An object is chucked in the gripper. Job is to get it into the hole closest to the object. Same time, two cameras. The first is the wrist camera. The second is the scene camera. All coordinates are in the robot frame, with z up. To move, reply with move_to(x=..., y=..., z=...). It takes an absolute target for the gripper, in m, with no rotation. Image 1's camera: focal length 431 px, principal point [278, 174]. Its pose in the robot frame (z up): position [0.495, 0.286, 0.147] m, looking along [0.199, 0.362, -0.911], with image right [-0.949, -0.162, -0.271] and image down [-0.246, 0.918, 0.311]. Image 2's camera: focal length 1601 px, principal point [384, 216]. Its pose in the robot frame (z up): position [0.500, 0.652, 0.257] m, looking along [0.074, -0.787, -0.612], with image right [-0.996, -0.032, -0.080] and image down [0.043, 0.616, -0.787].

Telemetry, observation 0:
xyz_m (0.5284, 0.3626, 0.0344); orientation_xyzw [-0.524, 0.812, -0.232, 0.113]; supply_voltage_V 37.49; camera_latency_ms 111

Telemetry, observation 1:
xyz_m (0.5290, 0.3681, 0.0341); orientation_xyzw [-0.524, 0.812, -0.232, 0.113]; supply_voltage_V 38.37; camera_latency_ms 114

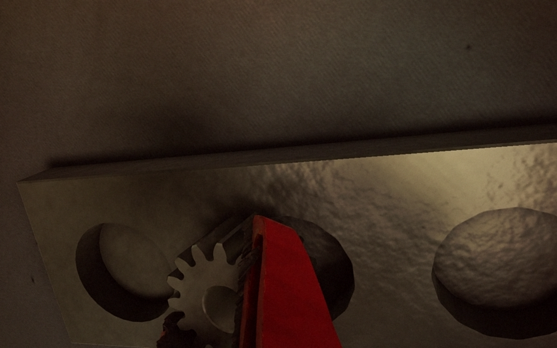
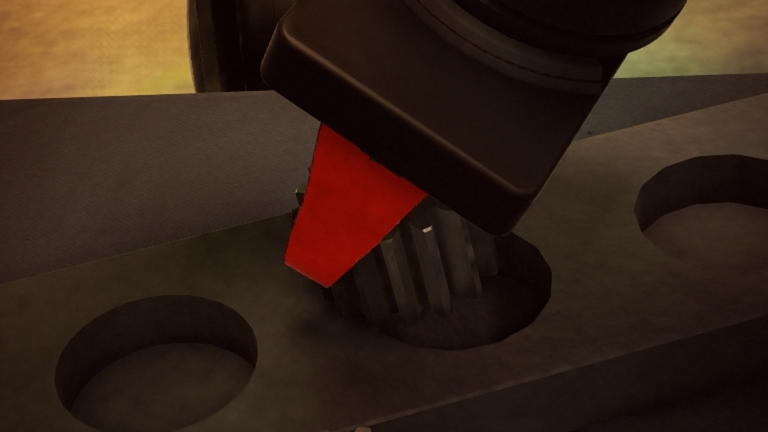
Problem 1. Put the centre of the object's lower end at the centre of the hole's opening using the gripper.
move_to(x=0.5195, y=0.3699, z=0.0300)
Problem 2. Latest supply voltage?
38.37 V
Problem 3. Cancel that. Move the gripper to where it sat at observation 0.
move_to(x=0.5284, y=0.3626, z=0.0344)
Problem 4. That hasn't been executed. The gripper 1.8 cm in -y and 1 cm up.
move_to(x=0.5290, y=0.3501, z=0.0441)
